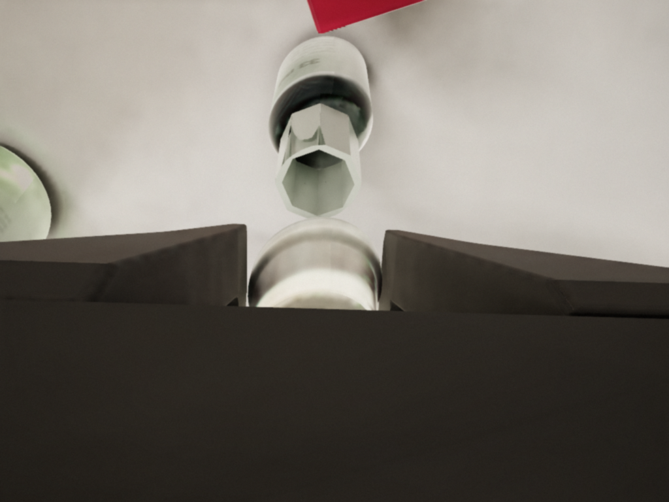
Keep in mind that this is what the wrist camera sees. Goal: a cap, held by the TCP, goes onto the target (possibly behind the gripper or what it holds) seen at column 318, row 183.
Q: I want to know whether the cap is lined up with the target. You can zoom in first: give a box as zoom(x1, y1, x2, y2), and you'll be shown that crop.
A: zoom(190, 80, 530, 420)
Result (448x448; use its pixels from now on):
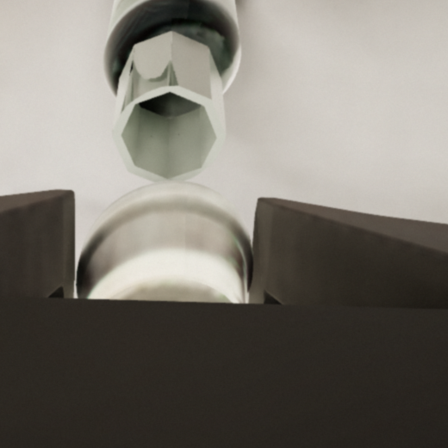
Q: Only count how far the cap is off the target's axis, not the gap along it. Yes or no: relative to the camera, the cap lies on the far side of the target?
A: Yes
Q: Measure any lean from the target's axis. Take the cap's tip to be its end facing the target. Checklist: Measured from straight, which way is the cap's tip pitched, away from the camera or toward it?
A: The tip is pitched 11° away from the camera.
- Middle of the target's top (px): (169, 136)
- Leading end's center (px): (165, 255)
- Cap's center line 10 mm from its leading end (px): (164, 285)
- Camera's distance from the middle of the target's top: 15.9 cm
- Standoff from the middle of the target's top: 30.8 mm
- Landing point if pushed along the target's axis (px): (168, 152)
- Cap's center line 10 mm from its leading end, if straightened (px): (164, 299)
